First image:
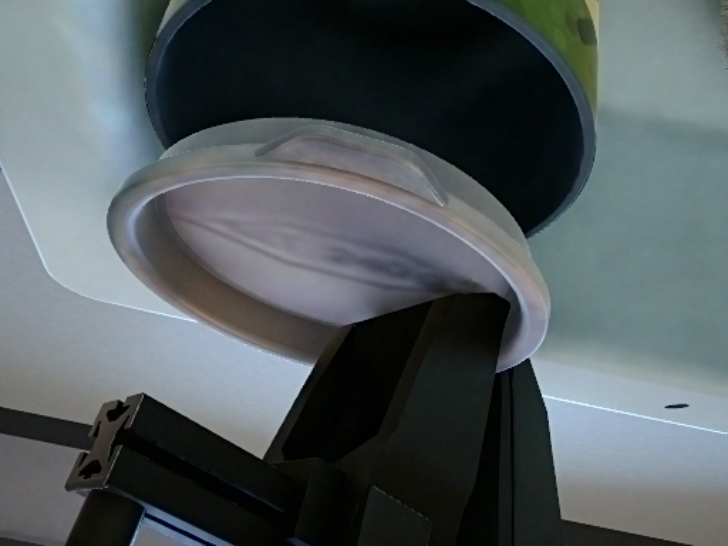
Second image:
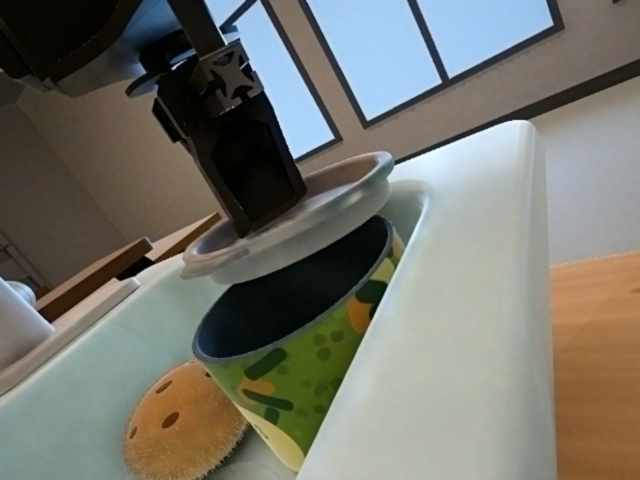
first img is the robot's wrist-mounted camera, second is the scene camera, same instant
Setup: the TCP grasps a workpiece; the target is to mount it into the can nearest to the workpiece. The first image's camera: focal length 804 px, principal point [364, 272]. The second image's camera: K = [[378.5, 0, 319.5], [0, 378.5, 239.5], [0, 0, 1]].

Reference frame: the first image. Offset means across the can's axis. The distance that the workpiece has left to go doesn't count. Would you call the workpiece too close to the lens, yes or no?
No
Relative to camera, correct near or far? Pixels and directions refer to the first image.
Near
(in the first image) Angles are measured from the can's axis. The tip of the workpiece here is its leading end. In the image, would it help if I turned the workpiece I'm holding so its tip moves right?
No
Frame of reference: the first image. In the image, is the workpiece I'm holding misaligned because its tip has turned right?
Yes
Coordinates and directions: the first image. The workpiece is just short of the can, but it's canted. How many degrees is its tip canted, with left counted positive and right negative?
-3°
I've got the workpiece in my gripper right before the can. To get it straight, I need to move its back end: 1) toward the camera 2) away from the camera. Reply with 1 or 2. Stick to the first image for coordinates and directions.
1
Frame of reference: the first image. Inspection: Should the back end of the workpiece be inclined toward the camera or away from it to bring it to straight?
The back end should be inclined 4° toward the camera.
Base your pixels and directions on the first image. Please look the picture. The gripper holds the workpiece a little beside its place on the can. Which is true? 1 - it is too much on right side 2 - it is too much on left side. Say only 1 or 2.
2
